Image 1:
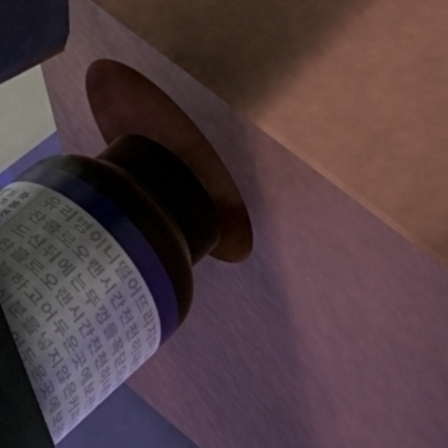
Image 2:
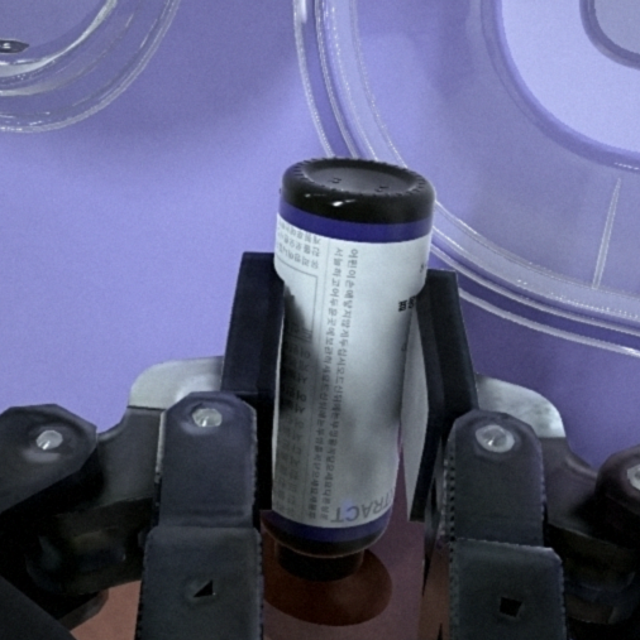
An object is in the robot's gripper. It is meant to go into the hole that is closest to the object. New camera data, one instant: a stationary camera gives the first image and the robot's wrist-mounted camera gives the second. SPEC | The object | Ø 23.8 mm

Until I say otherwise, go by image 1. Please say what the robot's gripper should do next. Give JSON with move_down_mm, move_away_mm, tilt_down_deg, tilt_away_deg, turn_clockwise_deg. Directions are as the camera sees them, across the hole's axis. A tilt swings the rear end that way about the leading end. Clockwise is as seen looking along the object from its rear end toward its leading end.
{"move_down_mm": -2.5, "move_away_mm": -0.4, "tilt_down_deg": -3, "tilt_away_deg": 8, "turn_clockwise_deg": 0}
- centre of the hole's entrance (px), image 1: [167, 161]
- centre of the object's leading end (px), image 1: [165, 193]
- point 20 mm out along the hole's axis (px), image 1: [29, 269]
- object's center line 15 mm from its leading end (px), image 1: [72, 276]
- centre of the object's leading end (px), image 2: [318, 553]
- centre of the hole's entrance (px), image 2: [318, 572]
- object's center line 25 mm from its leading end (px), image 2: [332, 433]
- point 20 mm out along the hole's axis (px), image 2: [345, 481]
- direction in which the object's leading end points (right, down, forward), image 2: [-0.11, 0.89, 0.43]
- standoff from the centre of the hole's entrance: 2 mm
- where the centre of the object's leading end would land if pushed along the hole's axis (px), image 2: [315, 563]
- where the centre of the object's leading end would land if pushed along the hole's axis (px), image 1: [181, 180]
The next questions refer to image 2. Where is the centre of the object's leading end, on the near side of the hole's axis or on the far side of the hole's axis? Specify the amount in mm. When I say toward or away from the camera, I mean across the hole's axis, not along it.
2 mm to the far side
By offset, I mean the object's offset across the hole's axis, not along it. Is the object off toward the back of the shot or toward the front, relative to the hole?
Toward the back
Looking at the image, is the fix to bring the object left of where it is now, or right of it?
The fix is to bring it right.
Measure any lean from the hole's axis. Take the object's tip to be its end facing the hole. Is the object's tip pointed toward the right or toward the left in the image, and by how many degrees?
Toward the right, 8°
